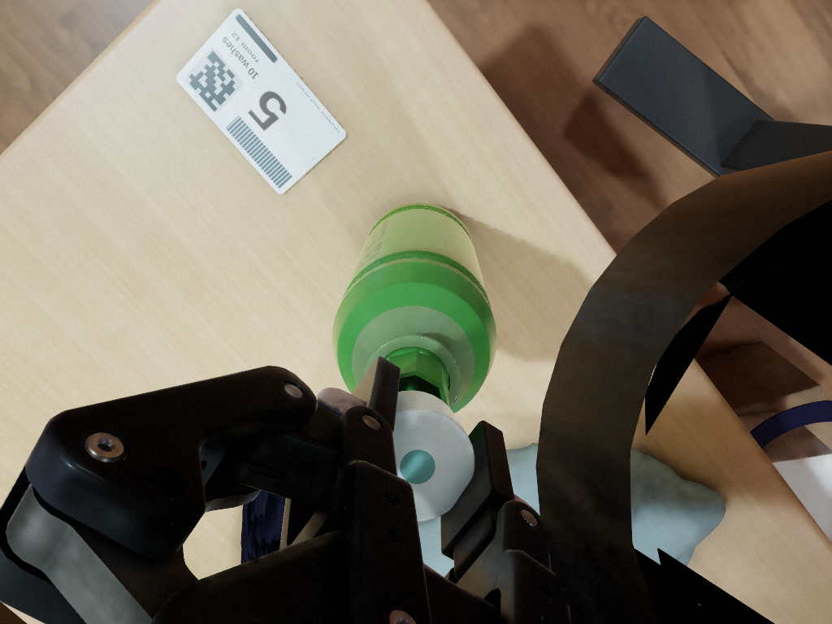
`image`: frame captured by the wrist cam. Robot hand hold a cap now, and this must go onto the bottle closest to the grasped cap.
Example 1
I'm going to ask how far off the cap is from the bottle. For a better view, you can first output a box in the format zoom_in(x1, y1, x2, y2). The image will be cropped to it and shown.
zoom_in(300, 290, 520, 510)
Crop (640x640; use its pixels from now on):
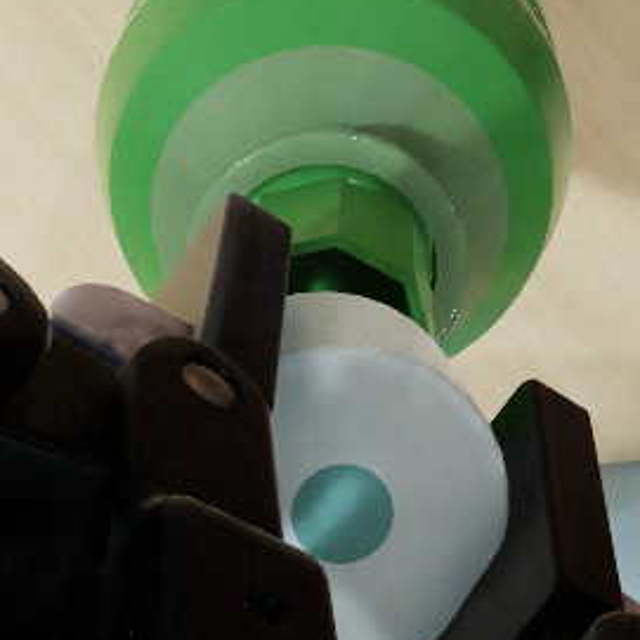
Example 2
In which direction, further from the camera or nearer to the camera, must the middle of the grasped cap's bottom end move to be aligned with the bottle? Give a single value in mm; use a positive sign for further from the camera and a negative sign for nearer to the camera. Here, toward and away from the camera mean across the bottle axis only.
0.3
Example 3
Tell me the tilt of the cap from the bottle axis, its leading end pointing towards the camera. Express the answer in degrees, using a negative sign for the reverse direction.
-11
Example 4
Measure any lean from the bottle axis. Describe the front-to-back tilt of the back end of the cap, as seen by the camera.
Leaning toward the camera
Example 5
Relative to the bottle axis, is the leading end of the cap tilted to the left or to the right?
left
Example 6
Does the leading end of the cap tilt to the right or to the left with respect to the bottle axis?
left
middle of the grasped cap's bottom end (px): (317, 439)
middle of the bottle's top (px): (321, 338)
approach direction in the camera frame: [0.02, -0.31, 0.95]
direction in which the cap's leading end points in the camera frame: [-0.12, -0.13, 0.98]
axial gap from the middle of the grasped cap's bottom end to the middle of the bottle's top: 22.7 mm
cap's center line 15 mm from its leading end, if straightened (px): (312, 521)
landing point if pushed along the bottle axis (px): (323, 335)
